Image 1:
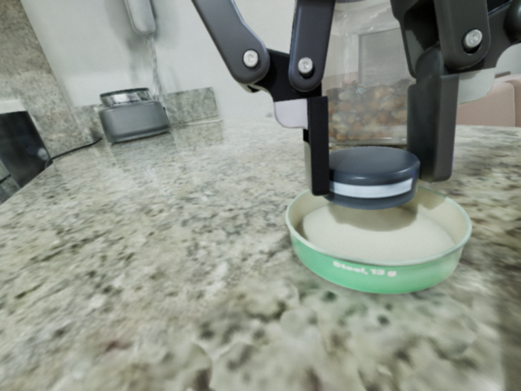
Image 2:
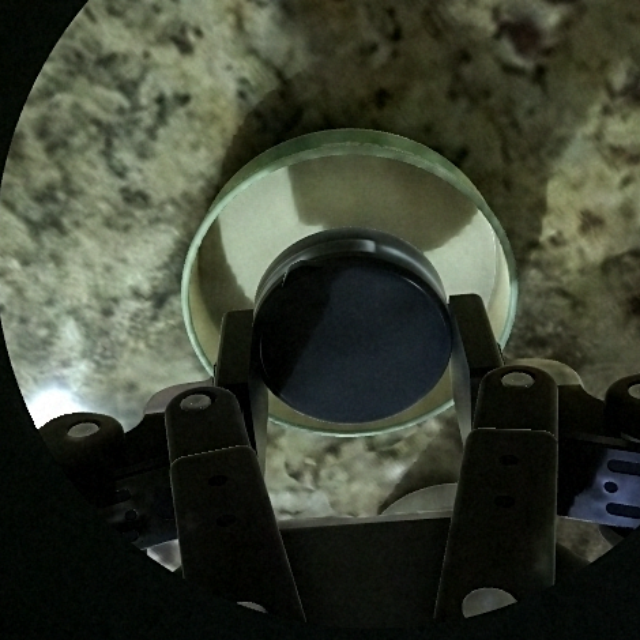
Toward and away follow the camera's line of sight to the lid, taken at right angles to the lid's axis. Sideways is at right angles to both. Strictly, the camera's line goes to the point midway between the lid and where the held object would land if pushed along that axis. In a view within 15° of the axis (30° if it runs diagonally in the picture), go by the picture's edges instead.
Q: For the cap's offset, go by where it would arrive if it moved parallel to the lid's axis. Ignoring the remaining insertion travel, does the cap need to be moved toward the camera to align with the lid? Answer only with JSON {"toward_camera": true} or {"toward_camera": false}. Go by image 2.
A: {"toward_camera": false}
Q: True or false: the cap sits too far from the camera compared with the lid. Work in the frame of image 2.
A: False
